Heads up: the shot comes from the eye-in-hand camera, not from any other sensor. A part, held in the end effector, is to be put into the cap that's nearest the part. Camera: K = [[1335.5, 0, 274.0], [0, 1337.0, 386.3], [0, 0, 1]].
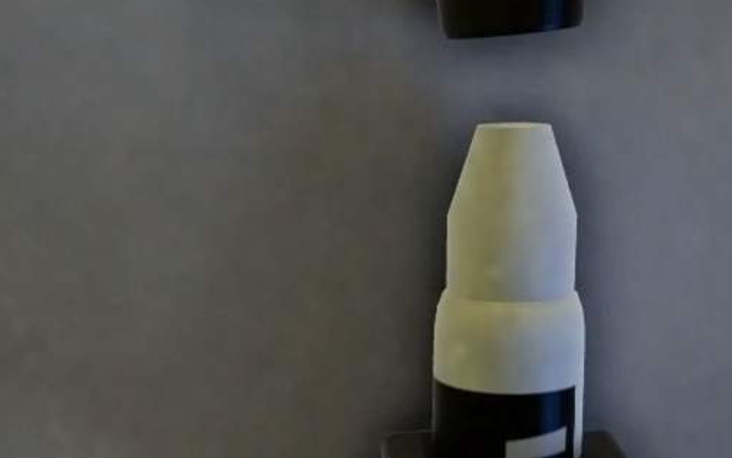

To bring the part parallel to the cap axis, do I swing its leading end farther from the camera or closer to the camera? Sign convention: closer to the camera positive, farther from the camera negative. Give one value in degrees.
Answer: +3

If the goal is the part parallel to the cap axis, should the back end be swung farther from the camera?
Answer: Yes

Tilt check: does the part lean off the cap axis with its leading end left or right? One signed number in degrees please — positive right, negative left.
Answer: +4

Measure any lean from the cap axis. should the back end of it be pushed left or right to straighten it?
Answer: right

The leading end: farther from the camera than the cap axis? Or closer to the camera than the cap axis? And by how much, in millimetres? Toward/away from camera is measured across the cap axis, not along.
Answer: Can't tell exactly from this view: probably between 9.0 mm closer and 3.0 mm farther. I'd look again from closer, or from another side.

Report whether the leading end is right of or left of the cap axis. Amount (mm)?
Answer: Left, 0.4 mm

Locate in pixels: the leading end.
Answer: (513, 125)

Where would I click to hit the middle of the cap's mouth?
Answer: (512, 28)

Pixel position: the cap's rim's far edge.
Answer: (512, 24)

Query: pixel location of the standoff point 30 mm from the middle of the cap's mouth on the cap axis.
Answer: (525, 296)

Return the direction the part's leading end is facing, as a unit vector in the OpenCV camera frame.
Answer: [-0.02, -0.97, -0.26]

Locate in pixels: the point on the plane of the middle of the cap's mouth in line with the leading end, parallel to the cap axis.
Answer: (509, 28)
